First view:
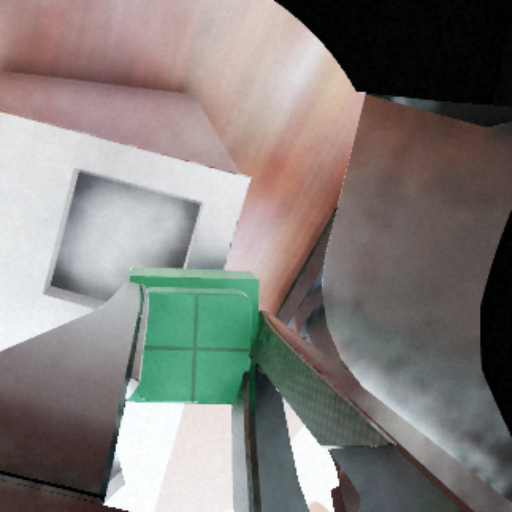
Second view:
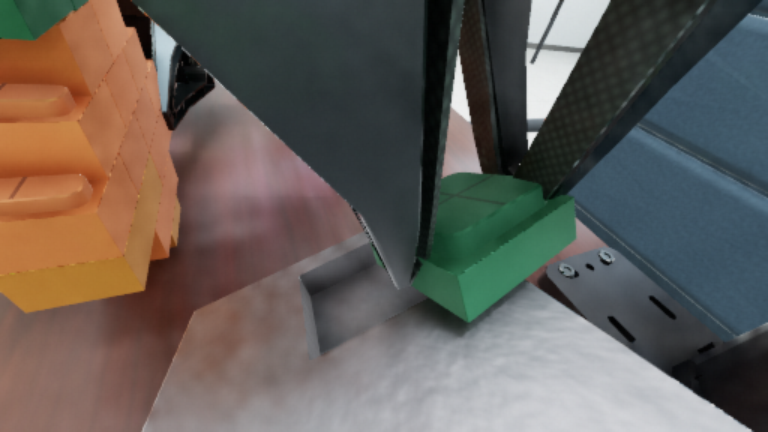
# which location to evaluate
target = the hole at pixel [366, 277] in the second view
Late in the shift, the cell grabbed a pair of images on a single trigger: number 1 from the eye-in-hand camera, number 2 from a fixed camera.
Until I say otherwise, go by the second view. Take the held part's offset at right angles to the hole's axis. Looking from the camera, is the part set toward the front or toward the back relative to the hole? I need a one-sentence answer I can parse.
It is set toward the front.

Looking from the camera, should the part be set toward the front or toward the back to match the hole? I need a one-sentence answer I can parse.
It should be set toward the back.

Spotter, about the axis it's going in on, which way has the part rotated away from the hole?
Counterclockwise

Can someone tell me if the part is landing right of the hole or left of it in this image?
It's landing right of it.

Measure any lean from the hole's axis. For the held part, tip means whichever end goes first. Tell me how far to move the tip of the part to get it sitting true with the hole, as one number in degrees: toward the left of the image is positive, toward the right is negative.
-3°

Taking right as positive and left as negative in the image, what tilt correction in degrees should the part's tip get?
3°

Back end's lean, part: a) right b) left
a

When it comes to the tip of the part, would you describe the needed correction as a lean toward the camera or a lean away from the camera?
Away

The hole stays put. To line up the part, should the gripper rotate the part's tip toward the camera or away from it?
Rotate the tip 3° away from the camera.

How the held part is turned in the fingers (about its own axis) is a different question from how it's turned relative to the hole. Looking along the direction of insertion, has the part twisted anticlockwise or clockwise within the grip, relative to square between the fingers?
anticlockwise

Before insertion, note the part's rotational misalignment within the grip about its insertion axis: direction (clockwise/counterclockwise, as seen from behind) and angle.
Counterclockwise, 12°

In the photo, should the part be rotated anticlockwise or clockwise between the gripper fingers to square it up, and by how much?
It should be rotated 12° clockwise between the fingers.
